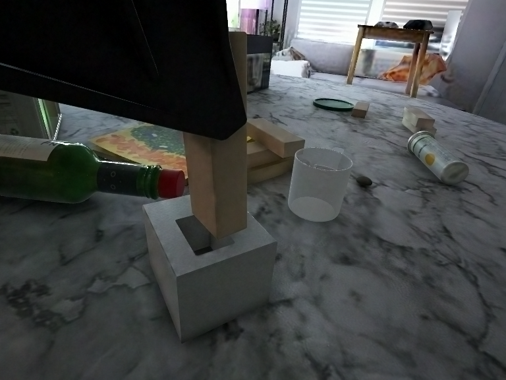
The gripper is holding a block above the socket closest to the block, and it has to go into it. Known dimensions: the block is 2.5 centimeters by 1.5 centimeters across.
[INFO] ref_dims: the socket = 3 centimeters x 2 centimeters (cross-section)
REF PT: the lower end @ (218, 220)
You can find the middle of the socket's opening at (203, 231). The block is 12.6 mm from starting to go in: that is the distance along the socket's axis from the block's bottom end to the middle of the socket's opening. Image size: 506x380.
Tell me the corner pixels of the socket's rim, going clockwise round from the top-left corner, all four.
(174, 219), (210, 210), (235, 243), (196, 256)
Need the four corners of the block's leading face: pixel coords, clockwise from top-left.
(191, 213), (219, 203), (247, 228), (217, 241)
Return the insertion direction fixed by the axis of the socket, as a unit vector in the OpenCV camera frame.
[-0.08, 0.86, 0.50]
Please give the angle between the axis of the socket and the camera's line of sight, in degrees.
52°
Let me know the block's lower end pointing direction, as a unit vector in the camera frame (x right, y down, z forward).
[-0.01, 0.87, 0.49]
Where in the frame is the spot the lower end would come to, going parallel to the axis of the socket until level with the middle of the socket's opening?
(218, 242)
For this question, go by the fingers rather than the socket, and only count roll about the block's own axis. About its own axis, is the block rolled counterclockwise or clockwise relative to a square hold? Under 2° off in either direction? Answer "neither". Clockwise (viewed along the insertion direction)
Clockwise
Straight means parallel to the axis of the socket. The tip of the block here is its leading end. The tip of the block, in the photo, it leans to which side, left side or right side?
right
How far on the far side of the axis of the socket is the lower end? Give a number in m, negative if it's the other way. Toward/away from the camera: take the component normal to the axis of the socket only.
-0.009
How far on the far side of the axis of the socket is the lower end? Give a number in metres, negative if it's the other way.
-0.009
